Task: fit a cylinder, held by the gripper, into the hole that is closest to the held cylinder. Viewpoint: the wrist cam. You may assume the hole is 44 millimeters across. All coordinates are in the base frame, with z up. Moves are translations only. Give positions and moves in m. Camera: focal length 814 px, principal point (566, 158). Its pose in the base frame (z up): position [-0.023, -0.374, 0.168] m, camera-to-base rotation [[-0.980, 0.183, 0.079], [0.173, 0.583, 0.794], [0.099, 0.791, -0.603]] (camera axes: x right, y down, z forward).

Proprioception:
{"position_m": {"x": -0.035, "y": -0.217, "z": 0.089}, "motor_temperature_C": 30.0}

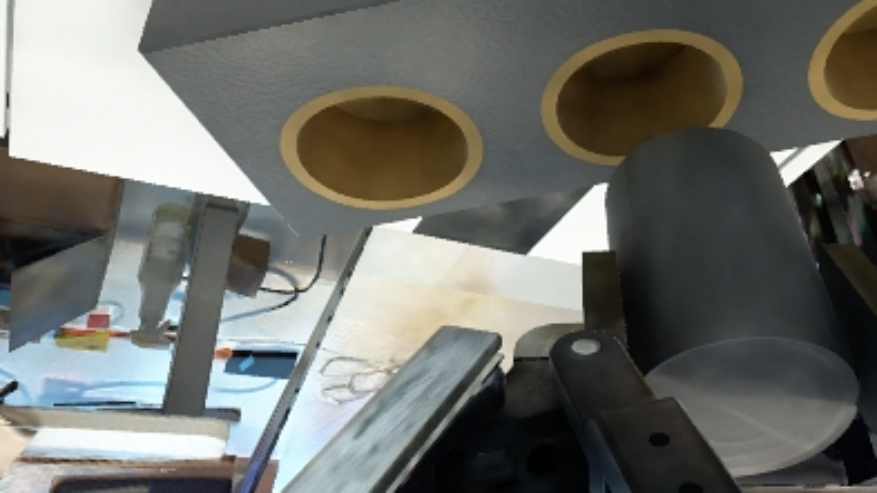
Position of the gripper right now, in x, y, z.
{"x": -0.035, "y": -0.217, "z": 0.089}

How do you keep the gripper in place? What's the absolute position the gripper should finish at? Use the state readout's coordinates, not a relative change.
{"x": -0.035, "y": -0.217, "z": 0.089}

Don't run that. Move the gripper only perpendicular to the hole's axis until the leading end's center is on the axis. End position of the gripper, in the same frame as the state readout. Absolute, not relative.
{"x": -0.027, "y": -0.224, "z": 0.089}
